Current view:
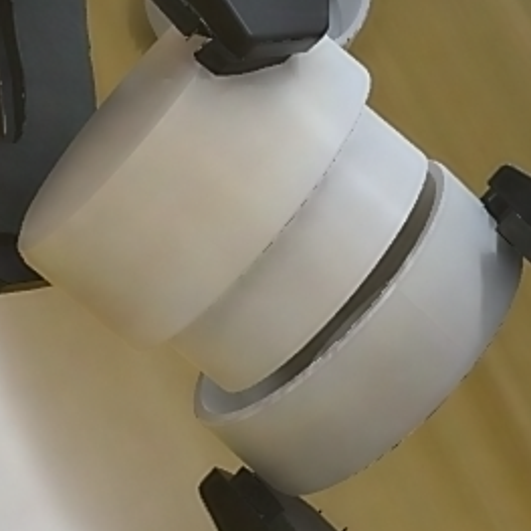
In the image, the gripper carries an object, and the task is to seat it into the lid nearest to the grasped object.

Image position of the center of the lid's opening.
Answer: [316, 289]

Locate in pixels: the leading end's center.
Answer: [322, 271]

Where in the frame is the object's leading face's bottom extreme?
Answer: [223, 388]

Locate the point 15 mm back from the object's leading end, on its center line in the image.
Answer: [201, 170]

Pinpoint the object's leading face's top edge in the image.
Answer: [422, 153]

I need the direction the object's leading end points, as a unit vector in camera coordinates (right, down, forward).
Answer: [0.77, 0.63, 0.14]

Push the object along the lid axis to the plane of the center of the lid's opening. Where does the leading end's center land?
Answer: [336, 284]

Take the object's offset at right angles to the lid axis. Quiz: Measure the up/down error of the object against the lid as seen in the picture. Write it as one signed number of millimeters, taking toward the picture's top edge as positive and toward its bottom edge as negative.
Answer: +1.7 mm

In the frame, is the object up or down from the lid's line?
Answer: It's up from the line in the frame.

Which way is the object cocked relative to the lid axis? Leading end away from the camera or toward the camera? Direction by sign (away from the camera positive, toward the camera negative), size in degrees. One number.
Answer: -4

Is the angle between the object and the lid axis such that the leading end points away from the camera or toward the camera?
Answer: Toward

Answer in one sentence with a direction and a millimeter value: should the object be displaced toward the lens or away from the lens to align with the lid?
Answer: It should be displaced 3.4 mm away from the lens.

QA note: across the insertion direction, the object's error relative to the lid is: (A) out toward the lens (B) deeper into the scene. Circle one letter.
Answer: A

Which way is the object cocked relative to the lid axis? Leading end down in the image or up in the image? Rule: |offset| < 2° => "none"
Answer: Up

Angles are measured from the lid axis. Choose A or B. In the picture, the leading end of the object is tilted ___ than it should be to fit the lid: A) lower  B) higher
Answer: B
